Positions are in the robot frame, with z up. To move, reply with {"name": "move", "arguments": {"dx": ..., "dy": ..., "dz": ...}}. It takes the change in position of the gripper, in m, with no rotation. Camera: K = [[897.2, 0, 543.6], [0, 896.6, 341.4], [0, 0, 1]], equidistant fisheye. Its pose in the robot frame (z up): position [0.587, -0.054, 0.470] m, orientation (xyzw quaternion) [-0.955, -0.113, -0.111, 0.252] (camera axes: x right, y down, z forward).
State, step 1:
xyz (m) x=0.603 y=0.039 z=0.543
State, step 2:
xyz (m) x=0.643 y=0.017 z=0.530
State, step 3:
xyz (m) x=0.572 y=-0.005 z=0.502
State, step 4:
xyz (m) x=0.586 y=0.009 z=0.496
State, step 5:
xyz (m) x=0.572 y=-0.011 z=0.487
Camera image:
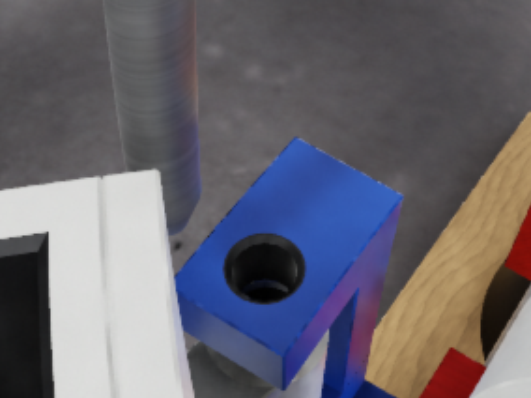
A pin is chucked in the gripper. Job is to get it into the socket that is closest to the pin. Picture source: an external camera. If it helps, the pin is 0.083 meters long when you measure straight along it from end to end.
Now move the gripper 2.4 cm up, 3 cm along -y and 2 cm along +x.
{"name": "move", "arguments": {"dx": 0.020, "dy": -0.030, "dz": 0.024}}
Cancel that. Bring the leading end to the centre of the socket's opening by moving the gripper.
{"name": "move", "arguments": {"dx": 0.009, "dy": 0.005, "dz": -0.012}}
